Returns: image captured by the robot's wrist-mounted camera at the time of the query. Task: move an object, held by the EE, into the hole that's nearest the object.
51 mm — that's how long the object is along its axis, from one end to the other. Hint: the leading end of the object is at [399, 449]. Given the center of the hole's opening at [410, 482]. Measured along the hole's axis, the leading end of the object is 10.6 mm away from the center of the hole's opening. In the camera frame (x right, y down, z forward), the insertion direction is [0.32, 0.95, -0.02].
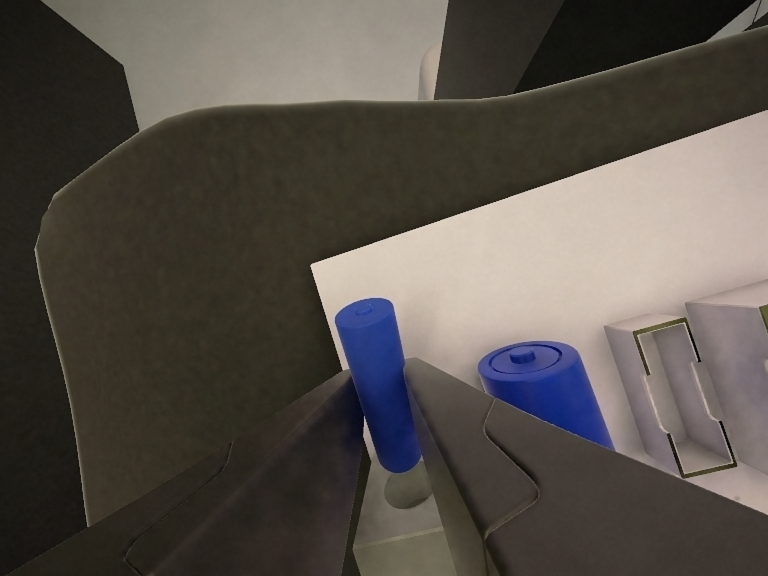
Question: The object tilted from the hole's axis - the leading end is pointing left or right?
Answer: Left

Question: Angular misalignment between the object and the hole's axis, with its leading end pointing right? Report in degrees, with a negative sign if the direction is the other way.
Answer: -2

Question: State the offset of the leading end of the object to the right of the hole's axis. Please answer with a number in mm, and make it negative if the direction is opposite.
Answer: 0.2

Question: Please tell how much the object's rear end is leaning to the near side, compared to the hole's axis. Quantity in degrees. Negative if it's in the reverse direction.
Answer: 23

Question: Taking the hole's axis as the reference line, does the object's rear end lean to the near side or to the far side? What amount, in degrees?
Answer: 23 degrees to the near side
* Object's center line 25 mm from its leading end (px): [384, 389]
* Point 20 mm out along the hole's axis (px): [389, 420]
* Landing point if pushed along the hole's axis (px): [410, 481]
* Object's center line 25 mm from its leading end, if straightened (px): [374, 373]
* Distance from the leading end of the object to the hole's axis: 0.2 mm
